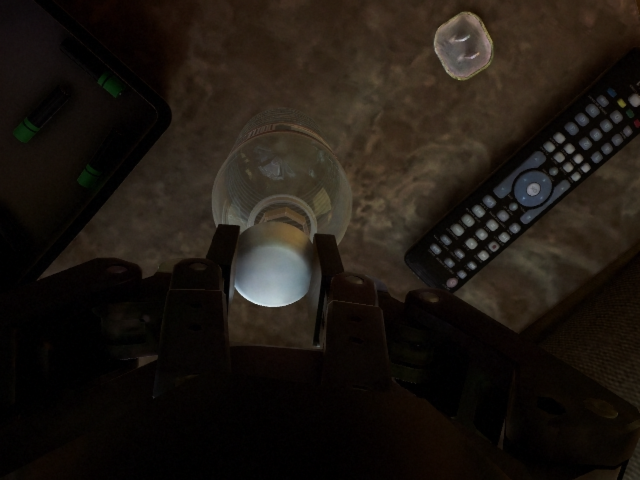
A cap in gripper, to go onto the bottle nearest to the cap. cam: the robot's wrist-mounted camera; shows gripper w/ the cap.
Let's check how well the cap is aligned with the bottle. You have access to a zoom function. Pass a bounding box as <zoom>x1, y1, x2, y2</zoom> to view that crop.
<zoom>180, 150, 350, 320</zoom>
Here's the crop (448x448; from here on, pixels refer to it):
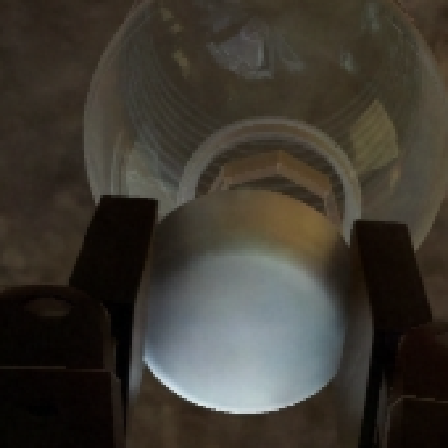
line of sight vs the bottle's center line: 18.5 deg
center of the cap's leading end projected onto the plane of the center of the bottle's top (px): [250, 205]
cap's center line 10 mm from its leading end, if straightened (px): [245, 310]
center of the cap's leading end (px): [247, 280]

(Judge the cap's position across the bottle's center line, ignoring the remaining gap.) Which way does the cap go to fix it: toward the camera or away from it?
Away from the camera, 4.6 mm.

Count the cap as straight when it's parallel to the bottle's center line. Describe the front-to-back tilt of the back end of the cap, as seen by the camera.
Leaning away from the camera
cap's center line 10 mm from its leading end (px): [244, 328]
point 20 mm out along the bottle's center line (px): [270, 285]
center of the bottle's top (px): [270, 236]
